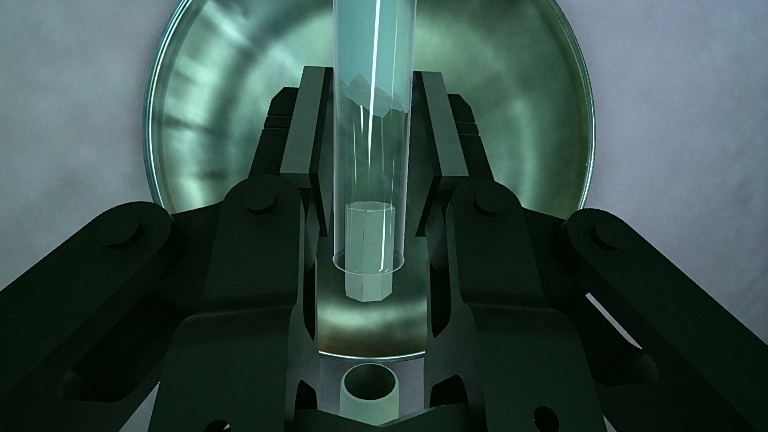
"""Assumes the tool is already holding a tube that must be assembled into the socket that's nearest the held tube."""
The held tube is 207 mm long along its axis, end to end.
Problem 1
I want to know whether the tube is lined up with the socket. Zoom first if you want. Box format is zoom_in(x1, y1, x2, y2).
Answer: zoom_in(210, 62, 580, 432)
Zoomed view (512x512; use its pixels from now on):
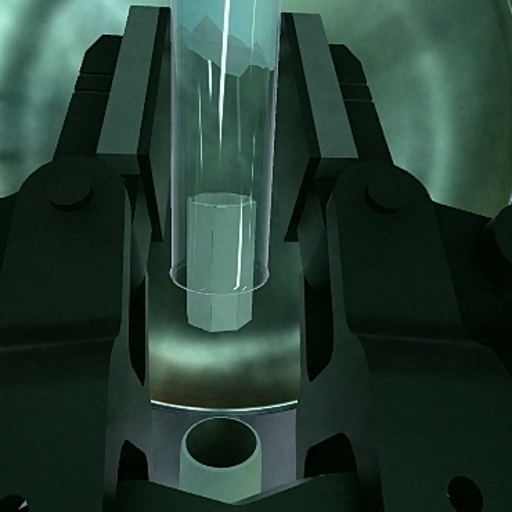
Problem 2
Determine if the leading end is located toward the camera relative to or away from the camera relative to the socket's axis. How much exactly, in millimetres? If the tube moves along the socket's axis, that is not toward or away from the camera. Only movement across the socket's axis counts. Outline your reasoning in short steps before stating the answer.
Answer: Leading end at (218, 315), socket at (221, 440)
Gap along the axis ≈ 28.9 mm
Pushed straight in, it lands at (215, 433)
Its miss has a component of 7.8 px away from the camera
Scale that way ≈ 3.04 px/mm
Offset = 7.8 / 3.04 = 2.6 mm
=> away, 2.6 mm
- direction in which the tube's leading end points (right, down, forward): [-0.03, 0.97, 0.24]
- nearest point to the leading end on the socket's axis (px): (224, 320)
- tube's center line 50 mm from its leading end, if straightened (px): (224, 79)
